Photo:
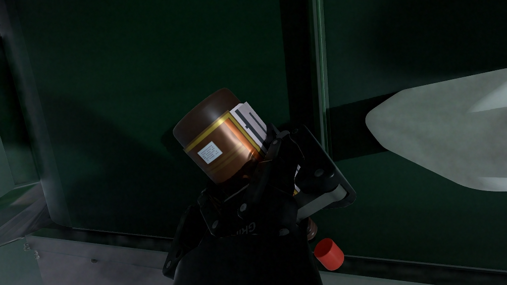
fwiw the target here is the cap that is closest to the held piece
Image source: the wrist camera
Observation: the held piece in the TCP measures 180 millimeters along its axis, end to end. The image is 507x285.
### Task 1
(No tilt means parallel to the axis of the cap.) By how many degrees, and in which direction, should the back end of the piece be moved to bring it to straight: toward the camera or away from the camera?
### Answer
14.3°, away from the camera

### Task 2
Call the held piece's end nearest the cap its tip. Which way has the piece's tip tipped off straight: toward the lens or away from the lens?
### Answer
Away from the lens, by 14.3°.

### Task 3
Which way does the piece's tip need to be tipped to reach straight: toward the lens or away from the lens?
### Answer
Toward the lens, by 14.3°.

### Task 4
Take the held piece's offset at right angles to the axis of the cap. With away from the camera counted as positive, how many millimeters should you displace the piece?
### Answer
8.8 mm
